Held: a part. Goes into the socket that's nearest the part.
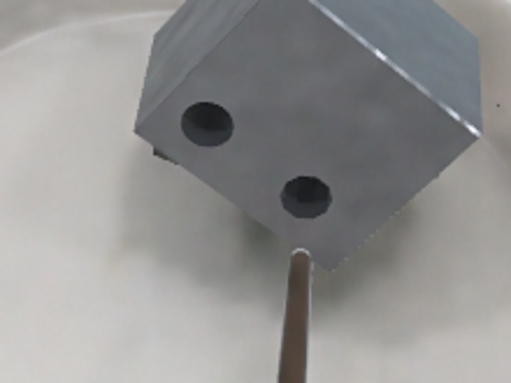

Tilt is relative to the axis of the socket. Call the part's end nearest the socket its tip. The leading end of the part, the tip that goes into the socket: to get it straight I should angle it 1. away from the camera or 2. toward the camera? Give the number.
1
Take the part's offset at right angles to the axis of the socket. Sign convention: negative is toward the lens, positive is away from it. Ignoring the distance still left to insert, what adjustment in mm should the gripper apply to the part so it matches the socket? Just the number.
1.9
